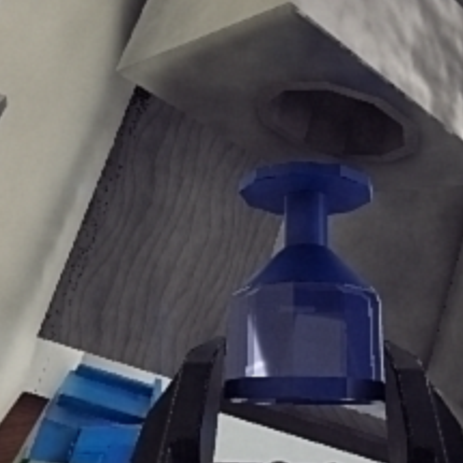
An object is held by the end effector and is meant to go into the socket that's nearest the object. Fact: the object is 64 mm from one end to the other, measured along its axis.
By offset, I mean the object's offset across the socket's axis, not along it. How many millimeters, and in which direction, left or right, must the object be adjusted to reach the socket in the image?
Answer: 3.9 mm, right
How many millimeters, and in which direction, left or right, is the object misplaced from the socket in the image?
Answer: 3.9 mm, left
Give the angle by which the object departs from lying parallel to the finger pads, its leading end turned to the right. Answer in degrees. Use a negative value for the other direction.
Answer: -1
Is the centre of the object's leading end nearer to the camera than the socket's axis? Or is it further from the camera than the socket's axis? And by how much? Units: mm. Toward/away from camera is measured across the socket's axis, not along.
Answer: further, 18.4 mm
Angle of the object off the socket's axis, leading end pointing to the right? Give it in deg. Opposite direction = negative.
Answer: -14
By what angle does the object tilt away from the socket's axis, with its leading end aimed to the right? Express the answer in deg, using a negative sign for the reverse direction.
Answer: -14
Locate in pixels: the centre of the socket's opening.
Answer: [335, 124]
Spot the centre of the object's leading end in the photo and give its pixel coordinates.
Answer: [306, 185]
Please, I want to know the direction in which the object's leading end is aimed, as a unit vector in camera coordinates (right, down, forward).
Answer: [0.02, -0.88, 0.47]
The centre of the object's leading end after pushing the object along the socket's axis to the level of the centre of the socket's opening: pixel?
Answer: [317, 143]
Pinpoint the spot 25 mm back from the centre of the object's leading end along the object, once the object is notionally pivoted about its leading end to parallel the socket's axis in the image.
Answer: [286, 259]
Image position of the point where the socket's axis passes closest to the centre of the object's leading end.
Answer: [323, 169]
